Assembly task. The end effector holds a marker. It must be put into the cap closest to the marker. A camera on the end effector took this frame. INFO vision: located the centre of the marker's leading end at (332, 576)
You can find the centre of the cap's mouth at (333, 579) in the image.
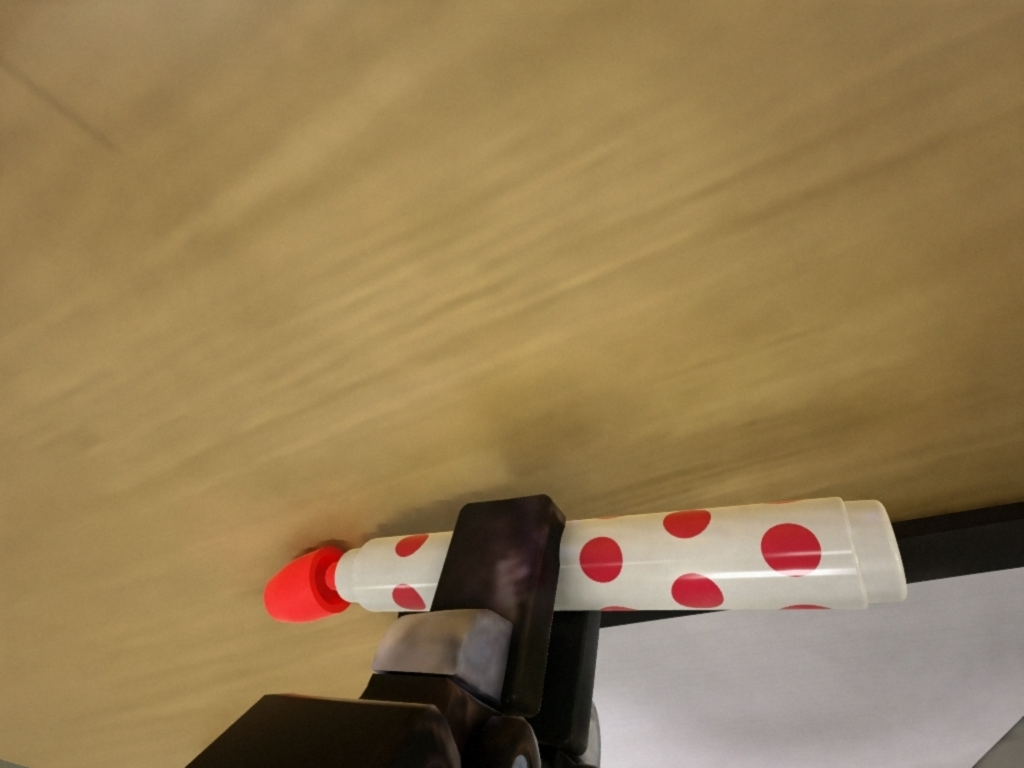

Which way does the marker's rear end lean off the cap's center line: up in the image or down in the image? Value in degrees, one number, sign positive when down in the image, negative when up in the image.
12
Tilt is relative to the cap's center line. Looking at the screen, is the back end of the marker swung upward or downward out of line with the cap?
downward
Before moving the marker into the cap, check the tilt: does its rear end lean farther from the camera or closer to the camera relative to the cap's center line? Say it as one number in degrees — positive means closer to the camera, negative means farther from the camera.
8
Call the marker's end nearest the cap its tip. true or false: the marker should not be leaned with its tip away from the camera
true
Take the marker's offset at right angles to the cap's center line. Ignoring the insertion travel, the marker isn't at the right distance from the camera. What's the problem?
It's too close to the camera.
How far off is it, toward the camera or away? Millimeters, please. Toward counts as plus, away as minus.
+4.6 mm
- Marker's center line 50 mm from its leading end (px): (498, 568)
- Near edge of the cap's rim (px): (315, 585)
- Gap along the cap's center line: 3.9 mm
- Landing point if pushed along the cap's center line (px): (320, 580)
